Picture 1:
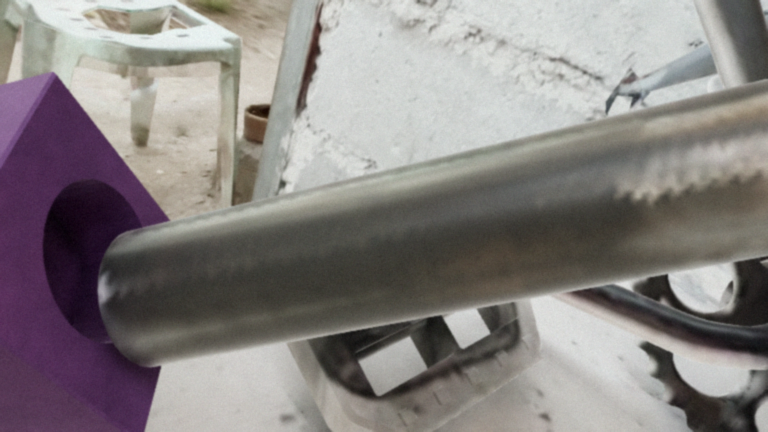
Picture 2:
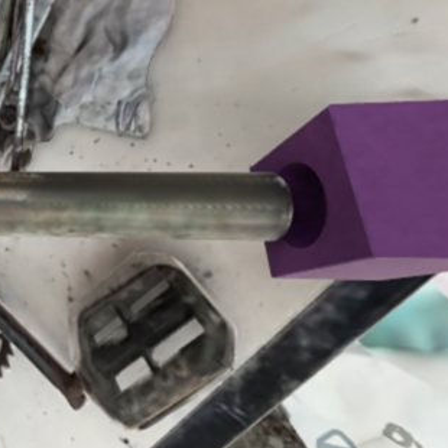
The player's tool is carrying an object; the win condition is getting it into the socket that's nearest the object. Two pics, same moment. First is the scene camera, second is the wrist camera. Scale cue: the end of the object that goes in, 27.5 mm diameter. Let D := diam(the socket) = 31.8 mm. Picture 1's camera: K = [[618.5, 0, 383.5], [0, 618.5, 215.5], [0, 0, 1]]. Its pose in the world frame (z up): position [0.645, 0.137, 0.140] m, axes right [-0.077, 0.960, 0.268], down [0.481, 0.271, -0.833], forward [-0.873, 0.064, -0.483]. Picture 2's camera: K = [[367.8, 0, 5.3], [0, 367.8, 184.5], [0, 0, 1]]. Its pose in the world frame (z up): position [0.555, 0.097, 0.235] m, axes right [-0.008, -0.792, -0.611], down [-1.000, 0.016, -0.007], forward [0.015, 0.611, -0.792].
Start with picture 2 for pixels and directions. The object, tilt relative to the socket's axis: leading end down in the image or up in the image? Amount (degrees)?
Down, 1°

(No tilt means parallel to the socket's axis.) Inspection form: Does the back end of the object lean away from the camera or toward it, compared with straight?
The back end leans 3° toward the camera.

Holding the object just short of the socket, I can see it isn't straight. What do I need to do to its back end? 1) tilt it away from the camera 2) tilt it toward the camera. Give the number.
1

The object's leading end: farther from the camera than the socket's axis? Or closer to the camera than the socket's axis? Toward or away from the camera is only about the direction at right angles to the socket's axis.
Farther

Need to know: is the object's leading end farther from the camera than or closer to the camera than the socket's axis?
Farther
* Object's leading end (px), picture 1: (144, 298)
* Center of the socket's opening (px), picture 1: (104, 260)
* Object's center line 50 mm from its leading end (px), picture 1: (380, 248)
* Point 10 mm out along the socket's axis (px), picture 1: (150, 251)
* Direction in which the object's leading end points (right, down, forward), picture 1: [-0.95, 0.21, 0.22]
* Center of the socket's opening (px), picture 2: (295, 205)
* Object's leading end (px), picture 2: (269, 206)
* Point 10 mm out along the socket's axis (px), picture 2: (266, 205)
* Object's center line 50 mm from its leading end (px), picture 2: (141, 205)
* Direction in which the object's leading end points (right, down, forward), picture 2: [1.00, 0.01, -0.09]
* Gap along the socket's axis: 3.1 mm
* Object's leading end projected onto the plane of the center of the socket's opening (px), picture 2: (278, 206)
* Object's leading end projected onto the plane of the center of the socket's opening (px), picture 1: (130, 300)

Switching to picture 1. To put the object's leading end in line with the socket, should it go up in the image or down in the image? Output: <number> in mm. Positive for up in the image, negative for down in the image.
8.7

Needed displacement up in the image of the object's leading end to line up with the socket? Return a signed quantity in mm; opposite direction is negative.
8.7

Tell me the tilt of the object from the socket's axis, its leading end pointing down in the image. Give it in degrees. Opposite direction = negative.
2
